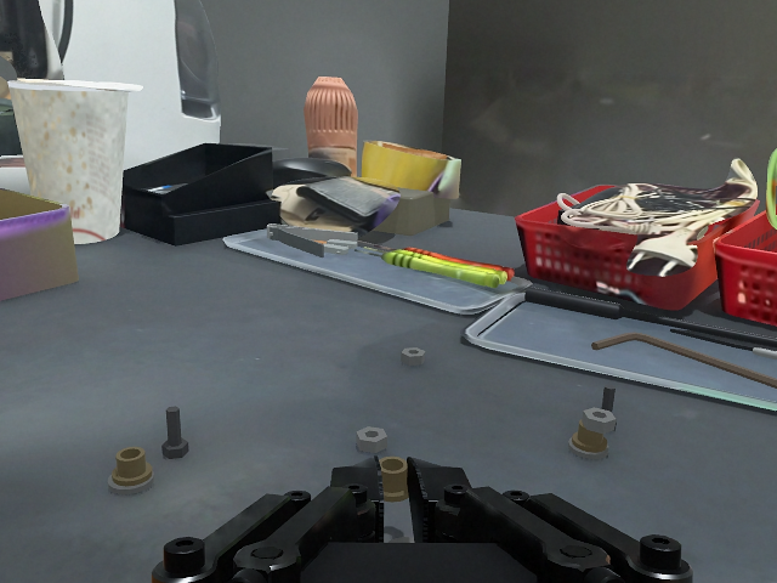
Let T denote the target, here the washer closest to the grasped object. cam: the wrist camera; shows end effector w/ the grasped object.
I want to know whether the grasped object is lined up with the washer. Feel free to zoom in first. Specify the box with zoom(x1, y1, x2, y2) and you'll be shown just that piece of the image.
zoom(290, 403, 470, 583)
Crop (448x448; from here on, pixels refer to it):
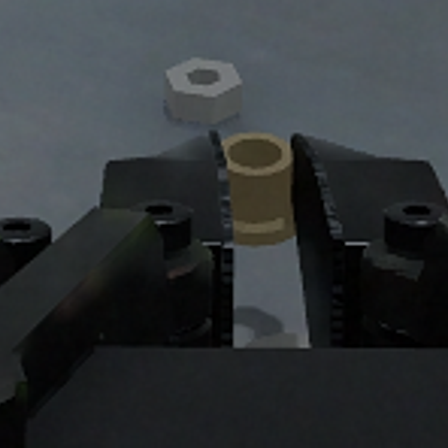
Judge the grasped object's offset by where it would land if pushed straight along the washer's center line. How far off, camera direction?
10.4 mm too far from the camera.
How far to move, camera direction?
10.4 mm toward the camera.
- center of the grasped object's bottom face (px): (253, 214)
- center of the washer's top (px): (292, 373)
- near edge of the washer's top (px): (291, 417)
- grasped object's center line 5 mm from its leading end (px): (254, 180)
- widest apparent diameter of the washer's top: 127 px
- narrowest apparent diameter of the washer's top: 83 px
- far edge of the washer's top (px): (293, 333)
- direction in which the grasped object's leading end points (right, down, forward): [-0.02, 0.95, 0.32]
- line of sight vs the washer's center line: 52°
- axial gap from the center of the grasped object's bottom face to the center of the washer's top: 15.9 mm
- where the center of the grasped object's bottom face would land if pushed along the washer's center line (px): (250, 319)
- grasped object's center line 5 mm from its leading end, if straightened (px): (254, 180)
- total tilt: 1°
